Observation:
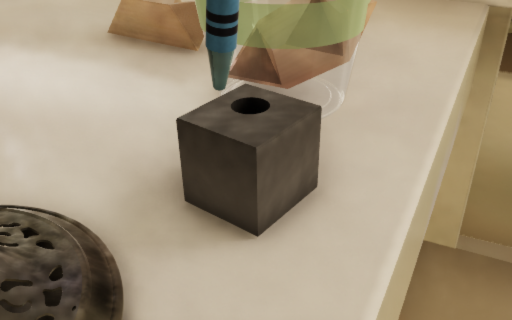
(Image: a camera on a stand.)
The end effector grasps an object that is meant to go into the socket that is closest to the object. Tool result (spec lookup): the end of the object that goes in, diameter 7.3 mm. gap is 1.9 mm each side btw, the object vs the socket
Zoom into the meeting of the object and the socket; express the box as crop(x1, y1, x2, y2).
crop(100, 0, 330, 230)
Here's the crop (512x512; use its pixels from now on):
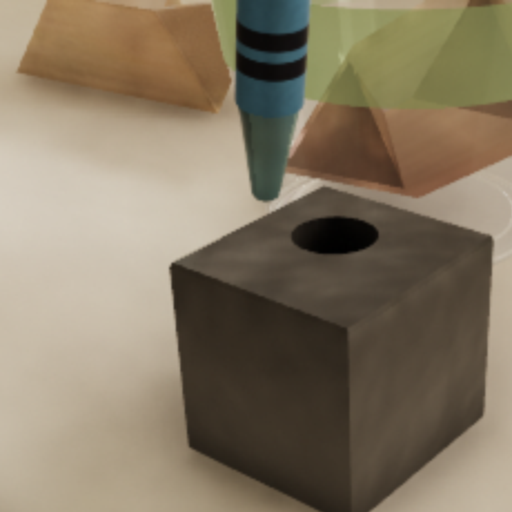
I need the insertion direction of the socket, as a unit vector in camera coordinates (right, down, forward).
[0.02, 0.85, 0.52]
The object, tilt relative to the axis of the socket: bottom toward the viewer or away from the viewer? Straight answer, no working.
Away
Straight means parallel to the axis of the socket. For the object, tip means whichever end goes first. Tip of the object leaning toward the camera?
No
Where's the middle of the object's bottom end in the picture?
(265, 196)
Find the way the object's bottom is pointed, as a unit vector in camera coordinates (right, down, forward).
[-0.08, 0.76, 0.65]
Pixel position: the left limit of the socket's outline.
(290, 236)
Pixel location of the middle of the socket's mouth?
(334, 234)
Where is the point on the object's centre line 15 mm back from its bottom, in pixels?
(270, 82)
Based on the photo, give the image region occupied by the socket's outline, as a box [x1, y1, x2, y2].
[290, 216, 378, 254]
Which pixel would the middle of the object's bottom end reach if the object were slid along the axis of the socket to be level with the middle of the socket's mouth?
(268, 252)
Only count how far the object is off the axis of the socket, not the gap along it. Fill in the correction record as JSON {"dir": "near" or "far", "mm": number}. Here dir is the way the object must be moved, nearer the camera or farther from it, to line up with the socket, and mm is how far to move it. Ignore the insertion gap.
{"dir": "far", "mm": 4.4}
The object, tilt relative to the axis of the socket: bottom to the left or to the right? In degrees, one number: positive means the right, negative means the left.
-5.1
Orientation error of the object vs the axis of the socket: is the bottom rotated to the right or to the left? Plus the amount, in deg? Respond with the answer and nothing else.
5.1° left
